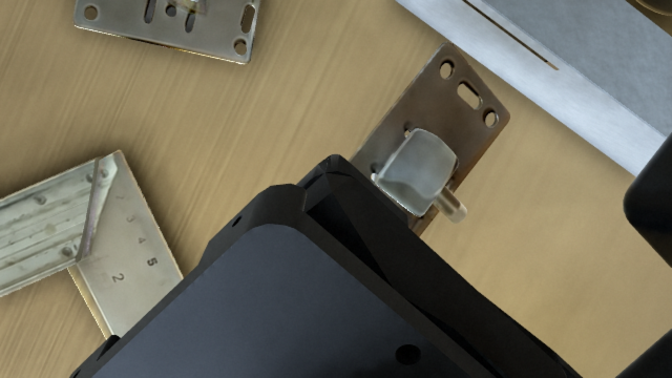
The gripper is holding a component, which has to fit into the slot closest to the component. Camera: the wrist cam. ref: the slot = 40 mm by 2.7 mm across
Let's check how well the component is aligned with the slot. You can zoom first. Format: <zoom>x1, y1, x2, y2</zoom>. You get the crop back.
<zoom>332, 0, 672, 340</zoom>
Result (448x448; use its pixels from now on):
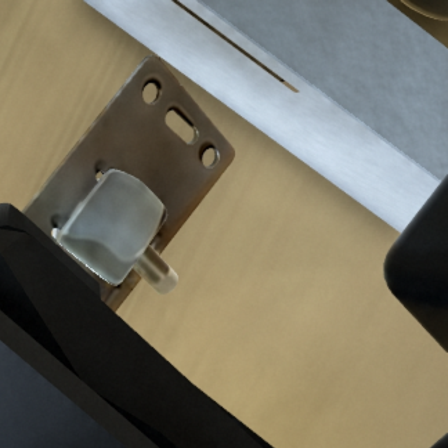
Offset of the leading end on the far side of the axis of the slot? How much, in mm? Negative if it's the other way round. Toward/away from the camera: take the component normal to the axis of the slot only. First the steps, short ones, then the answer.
Leading end at (196, 102), slot at (222, 35)
Gap along the axis ≈ 17.7 mm
Pushed straight in, it lands at (238, 43)
Its miss has a component of 2.8 px towards the camera
Scale that way ≈ 1.21 px/mm
Offset = 2.8 / 1.21 = 2.3 mm
Answer: -2.3
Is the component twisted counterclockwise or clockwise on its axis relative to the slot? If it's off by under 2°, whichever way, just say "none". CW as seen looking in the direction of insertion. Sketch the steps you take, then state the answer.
Across its leading end, its midline runs from (152, 51) to (237, 149)
Matched to the slot, that would run from (140, 53) to (251, 150)
So it's rolled about 21° clockwise
Answer: Clockwise
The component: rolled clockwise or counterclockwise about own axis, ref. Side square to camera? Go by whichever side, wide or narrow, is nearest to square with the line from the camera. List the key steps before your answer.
Across its leading end, its midline runs from (152, 51) to (237, 149)
Square to the camera, that would run from (136, 57) to (257, 147)
So it's rolled about 33° clockwise
Answer: Clockwise
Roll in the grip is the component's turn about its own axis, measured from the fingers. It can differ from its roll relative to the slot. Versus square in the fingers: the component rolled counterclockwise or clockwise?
Clockwise
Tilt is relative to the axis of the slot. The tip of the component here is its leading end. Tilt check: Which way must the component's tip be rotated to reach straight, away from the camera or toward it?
The tip must be rotated 7° toward the camera.
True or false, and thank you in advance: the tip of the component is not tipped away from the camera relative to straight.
False
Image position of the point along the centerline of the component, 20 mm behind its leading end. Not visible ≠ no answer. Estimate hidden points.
(148, 164)
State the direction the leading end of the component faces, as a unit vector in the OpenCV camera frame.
[0.62, -0.79, 0.05]
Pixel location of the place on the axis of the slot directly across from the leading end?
(181, 94)
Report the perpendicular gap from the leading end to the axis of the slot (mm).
4.9
